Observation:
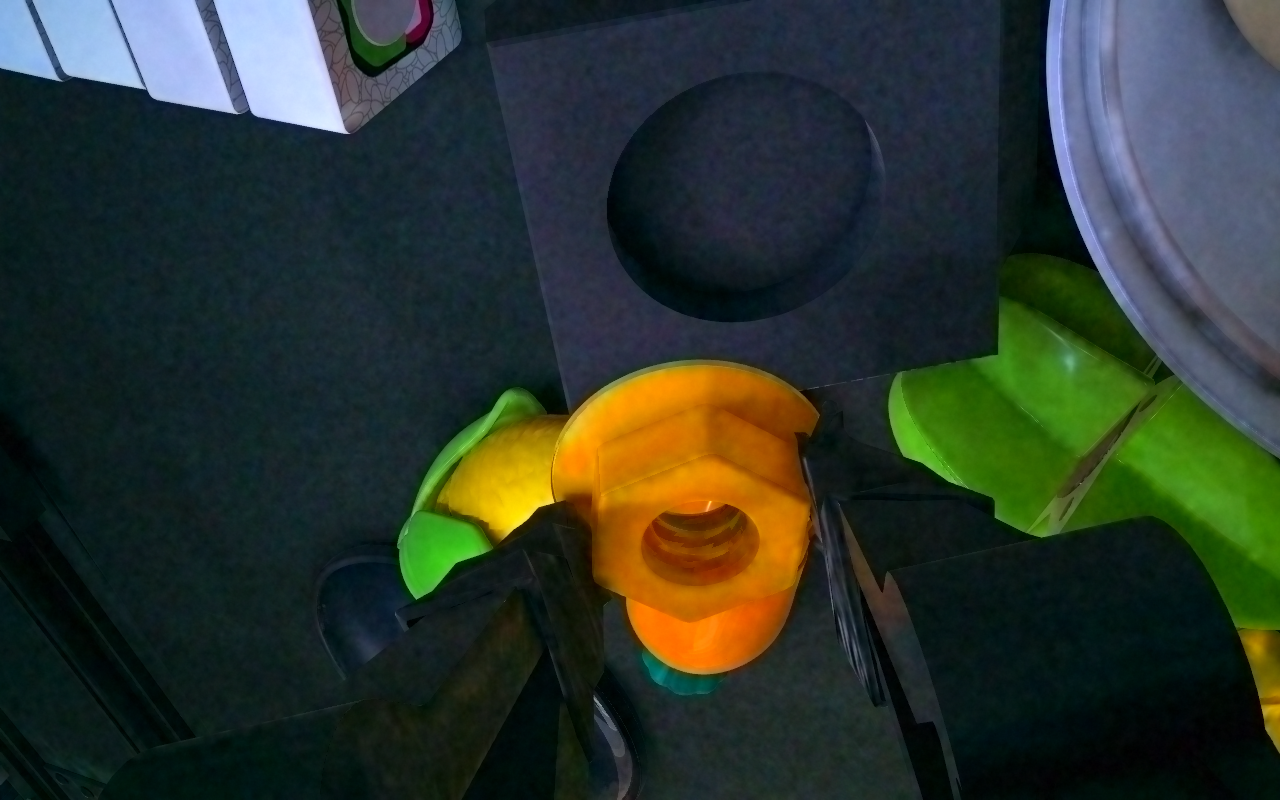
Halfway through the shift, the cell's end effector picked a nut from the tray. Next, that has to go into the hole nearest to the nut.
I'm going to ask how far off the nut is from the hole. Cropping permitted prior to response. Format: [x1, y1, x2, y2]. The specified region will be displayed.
[320, 0, 1090, 770]
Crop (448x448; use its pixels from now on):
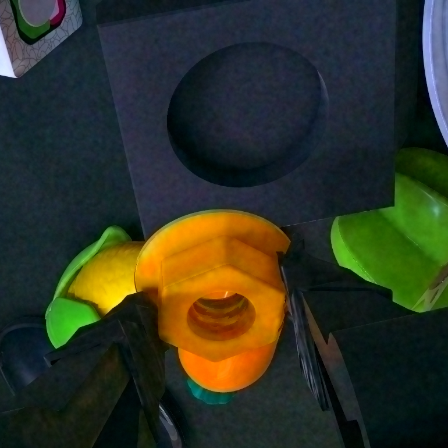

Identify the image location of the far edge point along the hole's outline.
[264, 184]

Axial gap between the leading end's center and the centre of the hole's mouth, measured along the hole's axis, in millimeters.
27.3 mm

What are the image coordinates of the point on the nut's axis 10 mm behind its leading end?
[220, 308]

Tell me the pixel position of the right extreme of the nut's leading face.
[297, 256]

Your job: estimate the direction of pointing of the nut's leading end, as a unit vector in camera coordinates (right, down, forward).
[-0.05, -0.63, 0.78]

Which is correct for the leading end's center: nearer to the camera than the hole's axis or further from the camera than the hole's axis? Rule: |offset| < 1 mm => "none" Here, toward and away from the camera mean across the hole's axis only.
Further

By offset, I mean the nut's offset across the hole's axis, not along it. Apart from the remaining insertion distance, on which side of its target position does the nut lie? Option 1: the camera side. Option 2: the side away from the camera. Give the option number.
2

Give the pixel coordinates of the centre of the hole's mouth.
[248, 118]

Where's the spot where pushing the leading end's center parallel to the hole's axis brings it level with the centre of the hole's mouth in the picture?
[200, 201]

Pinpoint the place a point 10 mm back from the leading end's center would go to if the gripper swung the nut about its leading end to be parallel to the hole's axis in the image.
[223, 306]

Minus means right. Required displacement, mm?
-15.7 mm

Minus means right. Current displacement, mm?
15.7 mm

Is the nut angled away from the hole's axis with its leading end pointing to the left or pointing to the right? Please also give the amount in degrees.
4° right

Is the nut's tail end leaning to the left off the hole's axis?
Yes

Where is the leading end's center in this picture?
[216, 274]

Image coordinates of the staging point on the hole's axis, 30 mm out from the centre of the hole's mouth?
[275, 194]

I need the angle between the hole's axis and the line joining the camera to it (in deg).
31

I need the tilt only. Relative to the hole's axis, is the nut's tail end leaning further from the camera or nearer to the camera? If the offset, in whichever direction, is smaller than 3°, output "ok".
ok

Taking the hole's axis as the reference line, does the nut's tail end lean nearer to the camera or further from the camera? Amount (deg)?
1° further
